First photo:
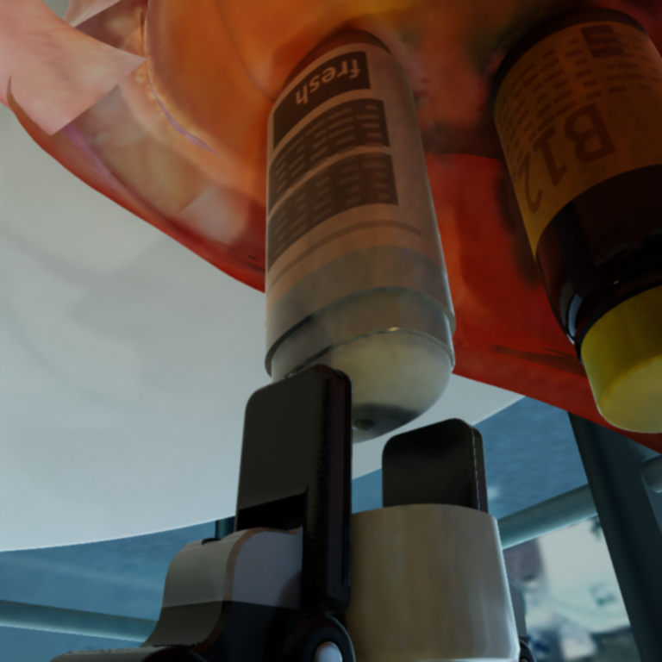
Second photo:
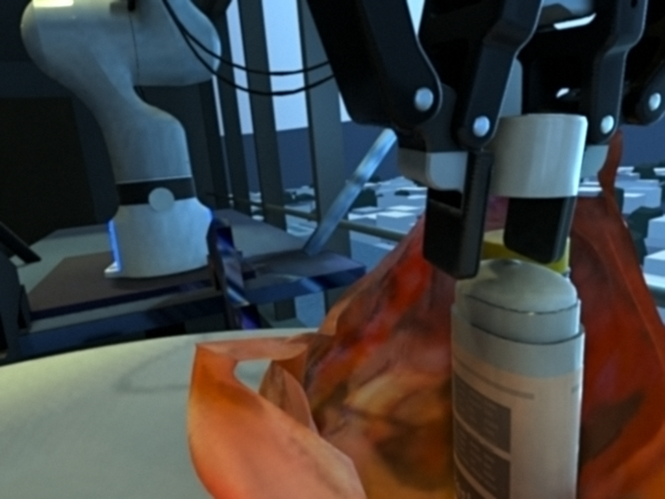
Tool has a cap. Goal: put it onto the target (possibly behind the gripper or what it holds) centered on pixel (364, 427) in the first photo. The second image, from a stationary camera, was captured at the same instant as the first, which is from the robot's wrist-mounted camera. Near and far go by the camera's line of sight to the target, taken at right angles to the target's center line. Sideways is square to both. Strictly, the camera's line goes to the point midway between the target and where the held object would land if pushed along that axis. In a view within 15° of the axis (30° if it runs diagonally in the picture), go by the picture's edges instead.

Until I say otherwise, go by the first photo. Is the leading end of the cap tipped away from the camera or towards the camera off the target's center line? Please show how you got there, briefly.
If it were straight, the cap would be seen about 72° from end-on
It's seen about 77° from end-on
Its rear end leans 77 - 72 = 5° away from the camera, so its leading end points towards the camera
So: Towards

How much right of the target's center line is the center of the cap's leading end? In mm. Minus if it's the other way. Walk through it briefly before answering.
Leading end at (371, 541), target at (364, 427)
Gap along the axis ≈ 23.8 mm
Pushed straight on, it lands at (361, 418)
Its miss has a component of 3.0 px left
Scale that way ≈ 5.13 px/mm
Offset = 3.0 / 5.13 = 0.6 mm
So: -0.6

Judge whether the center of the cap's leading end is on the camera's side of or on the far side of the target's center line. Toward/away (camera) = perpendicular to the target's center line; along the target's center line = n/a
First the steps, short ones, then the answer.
The first photo: leading end at (371, 541), target at (364, 427)
The second photo: leading end at (500, 189), target at (512, 261)
Let g be the gap along the axis, d the offset away from the first photo's camera, and s the offset to the right in the first photo
s ≈ -0.6 mm
In the first photo it looks 19.4 mm out along the axis: 0.89 g + 0.46 d = 19.4
In the second photo it looks -3.7 mm across the axis (right is positive): 1.0 d - 0.05 s = -3.7
Solving: g = 23.7 mm, d = -3.7 mm
So: Camera's side
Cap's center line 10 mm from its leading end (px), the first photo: (377, 602)
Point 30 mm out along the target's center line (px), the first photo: (379, 584)
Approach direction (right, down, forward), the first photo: [-0.05, -0.81, 0.59]
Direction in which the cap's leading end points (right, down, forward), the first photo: [-0.06, -0.86, 0.51]
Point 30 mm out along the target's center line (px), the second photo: (513, 168)
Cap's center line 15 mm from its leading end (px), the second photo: (505, 139)
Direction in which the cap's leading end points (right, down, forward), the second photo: [0.00, 0.97, 0.25]
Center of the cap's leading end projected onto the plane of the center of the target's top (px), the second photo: (500, 261)

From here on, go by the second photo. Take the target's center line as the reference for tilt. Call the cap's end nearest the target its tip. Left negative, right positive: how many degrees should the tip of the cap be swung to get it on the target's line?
5°

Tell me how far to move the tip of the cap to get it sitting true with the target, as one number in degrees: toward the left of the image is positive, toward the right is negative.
-5°
